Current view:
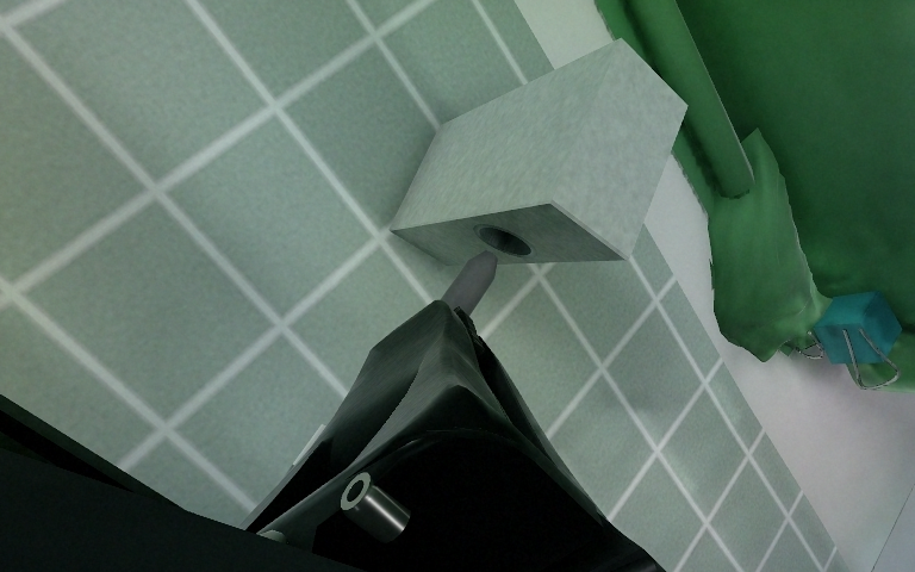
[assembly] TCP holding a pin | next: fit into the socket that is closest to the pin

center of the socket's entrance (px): [505, 241]
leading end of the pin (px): [490, 255]
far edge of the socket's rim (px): [501, 249]
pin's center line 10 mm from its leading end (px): [469, 286]
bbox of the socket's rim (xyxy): [479, 227, 531, 255]
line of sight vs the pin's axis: 63.1 deg
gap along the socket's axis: 4 mm
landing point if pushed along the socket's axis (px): [497, 240]
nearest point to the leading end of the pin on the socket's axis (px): [498, 256]
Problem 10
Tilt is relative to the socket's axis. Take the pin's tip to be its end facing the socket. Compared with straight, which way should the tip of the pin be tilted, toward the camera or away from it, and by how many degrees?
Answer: Toward the camera, 10.7°
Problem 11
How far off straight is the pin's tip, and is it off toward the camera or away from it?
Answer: 10.7°, away from the camera
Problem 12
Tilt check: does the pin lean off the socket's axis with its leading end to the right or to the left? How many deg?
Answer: 9.4 deg right
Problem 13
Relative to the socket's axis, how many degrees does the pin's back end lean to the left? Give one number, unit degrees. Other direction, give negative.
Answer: 9.4
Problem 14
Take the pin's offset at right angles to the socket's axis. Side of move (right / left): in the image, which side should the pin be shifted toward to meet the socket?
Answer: Right
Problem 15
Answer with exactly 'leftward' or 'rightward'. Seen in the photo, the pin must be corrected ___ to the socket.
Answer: rightward
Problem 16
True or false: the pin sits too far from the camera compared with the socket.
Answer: True
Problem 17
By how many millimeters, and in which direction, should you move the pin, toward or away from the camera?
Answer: 2 mm toward the camera
